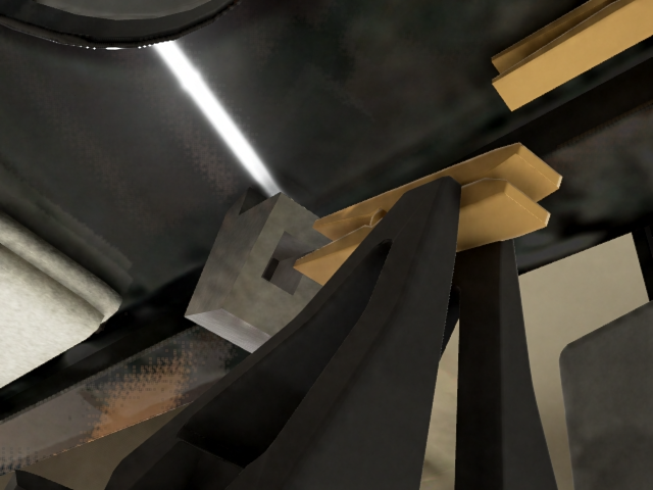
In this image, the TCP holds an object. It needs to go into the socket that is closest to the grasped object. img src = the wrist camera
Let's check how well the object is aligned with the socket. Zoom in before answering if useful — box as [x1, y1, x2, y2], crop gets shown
[230, 190, 390, 350]
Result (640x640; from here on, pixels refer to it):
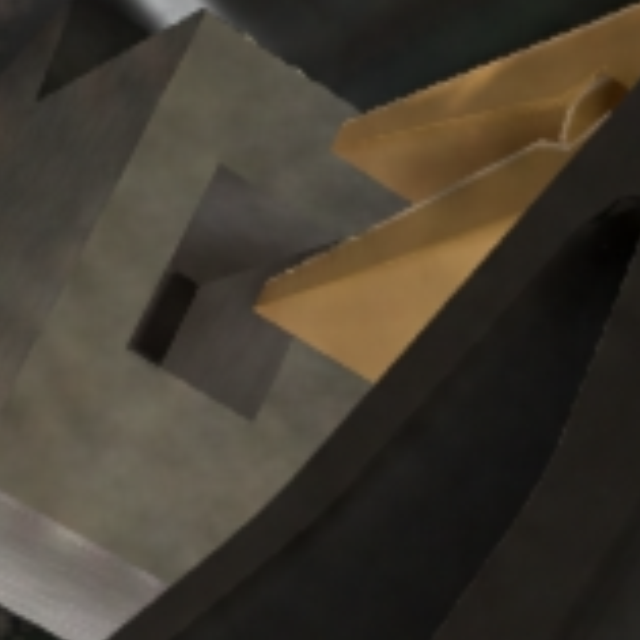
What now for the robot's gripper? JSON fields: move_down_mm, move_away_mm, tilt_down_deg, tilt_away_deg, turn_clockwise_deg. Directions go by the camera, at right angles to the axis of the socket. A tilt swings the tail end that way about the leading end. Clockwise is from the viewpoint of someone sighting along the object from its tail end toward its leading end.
{"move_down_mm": 0.0, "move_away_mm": -2.2, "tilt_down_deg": 0, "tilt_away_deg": 0, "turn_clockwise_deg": 0}
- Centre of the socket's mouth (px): (236, 292)
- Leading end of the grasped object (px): (360, 253)
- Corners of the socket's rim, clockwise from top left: (219, 162), (340, 239), (253, 423), (126, 347)
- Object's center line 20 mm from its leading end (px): (505, 206)
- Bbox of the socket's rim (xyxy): [126, 162, 340, 423]
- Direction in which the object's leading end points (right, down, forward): [-0.45, 0.15, 0.88]
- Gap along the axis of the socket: 16 mm
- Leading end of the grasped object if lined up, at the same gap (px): (333, 262)
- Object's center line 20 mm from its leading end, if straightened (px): (507, 207)
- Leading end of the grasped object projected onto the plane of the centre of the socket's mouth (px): (261, 283)
